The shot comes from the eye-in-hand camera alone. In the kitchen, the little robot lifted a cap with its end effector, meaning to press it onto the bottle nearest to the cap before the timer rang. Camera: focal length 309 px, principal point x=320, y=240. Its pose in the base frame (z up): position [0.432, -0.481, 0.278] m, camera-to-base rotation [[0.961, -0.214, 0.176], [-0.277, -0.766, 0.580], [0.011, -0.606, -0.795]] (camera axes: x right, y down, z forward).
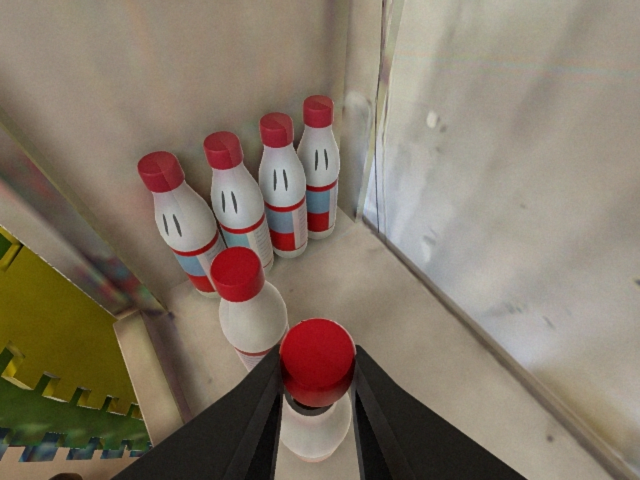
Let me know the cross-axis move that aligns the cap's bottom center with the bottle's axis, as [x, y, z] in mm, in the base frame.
[-2.9, -1.7, 0.0]
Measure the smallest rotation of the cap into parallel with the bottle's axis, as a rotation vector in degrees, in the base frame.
[6, -2, 0]
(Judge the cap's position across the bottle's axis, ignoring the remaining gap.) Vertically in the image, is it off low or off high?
High
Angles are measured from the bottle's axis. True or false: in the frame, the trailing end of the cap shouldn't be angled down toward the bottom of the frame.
False
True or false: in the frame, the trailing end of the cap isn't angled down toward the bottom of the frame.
True
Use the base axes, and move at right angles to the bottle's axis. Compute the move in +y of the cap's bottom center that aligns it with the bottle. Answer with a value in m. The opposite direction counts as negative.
-0.0017
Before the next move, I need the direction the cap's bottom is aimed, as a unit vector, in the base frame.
[-0.03, -0.10, -0.99]
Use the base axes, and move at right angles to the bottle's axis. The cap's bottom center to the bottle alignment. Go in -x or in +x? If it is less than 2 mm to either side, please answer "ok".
-x
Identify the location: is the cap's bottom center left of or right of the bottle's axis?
Right
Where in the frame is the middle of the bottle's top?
x=311, y=384
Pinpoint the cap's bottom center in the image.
x=317, y=367
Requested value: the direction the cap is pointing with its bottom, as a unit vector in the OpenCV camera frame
[-0.01, 0.69, 0.73]
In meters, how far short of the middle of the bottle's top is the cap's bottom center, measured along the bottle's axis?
Unclear from nearly end-on: probably 0.0060 to 0.0200 m. A look from the side would settle it.
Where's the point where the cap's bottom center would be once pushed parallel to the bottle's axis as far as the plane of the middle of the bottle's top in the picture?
x=317, y=377
